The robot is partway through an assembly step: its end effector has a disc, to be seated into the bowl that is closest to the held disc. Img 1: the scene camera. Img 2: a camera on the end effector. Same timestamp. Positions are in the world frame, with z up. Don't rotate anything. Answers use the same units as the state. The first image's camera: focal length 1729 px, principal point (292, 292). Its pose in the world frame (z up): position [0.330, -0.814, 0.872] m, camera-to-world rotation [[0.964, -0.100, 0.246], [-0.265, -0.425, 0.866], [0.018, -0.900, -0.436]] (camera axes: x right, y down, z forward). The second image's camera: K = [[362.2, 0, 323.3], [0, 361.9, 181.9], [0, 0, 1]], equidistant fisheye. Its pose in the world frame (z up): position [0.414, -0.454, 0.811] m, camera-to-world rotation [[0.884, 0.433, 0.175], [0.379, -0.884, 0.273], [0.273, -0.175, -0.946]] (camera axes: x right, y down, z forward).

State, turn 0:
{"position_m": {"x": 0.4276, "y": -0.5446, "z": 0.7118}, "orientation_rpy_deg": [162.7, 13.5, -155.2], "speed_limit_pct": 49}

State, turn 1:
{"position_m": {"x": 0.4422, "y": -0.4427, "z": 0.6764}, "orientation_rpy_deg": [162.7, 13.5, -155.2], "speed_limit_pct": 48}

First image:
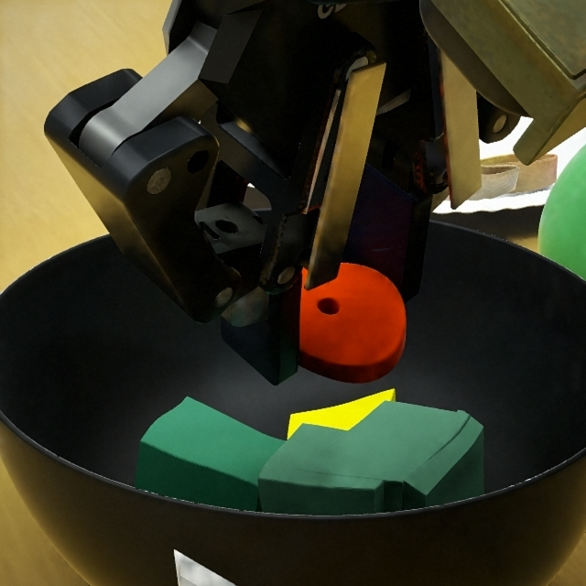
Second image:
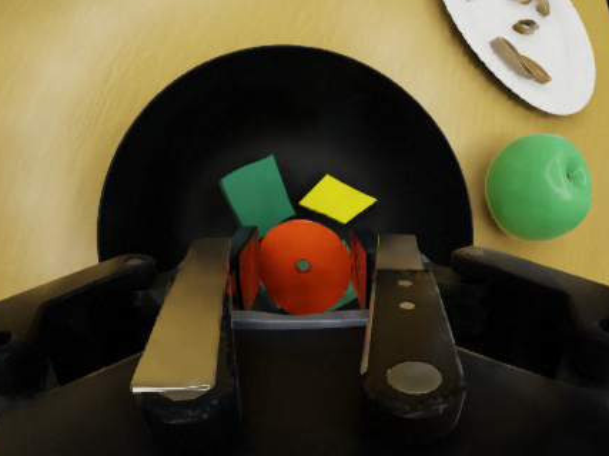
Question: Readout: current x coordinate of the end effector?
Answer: 0.4422
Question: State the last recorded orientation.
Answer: [162.7, 13.5, -155.2]
